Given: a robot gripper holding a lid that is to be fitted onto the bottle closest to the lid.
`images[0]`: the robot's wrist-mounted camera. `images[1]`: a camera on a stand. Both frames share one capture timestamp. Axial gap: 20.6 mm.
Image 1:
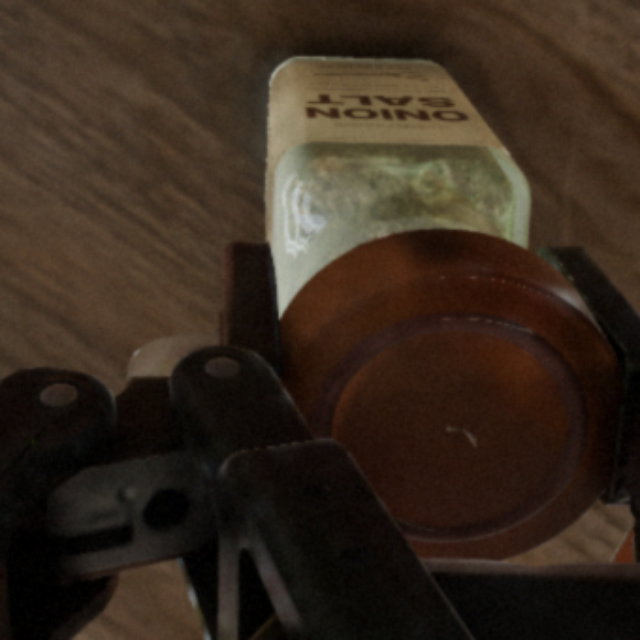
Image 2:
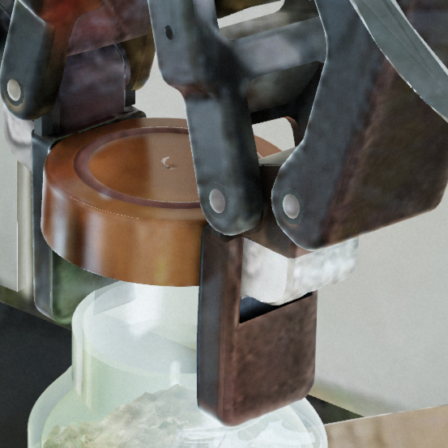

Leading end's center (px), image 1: [431, 378]
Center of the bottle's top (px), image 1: [414, 333]
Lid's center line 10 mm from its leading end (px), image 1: [445, 422]
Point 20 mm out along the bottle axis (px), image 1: [435, 400]
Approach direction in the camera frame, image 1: [0.06, -0.31, 0.95]
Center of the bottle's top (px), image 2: [179, 323]
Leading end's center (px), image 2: [168, 230]
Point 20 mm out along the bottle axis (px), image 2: [181, 225]
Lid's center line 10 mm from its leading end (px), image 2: [171, 178]
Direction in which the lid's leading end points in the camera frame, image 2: [-0.06, 0.90, 0.42]
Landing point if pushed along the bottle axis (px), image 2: [166, 331]
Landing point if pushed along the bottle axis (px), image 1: [410, 312]
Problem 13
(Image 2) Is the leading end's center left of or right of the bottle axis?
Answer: Left
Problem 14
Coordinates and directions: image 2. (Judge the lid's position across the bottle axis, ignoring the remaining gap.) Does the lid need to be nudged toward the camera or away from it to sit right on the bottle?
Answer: Away from it
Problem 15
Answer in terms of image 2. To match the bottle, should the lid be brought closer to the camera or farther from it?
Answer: Farther
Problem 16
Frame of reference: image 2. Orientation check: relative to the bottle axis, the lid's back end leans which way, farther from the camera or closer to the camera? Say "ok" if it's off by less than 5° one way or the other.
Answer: ok
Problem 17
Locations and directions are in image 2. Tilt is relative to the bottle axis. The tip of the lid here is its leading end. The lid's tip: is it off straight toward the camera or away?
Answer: Toward, by 3.5°.
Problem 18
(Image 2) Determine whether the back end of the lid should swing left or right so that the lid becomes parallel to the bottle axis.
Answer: Left
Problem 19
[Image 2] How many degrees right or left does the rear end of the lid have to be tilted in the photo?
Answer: 1.9° left.
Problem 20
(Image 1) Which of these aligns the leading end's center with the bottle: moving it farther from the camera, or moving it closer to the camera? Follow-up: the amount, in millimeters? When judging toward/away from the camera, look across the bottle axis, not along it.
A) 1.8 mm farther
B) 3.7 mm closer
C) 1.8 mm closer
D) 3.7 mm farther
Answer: D
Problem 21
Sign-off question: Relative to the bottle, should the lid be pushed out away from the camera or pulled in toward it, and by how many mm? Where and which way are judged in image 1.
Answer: Out away from the camera, 3.7 mm
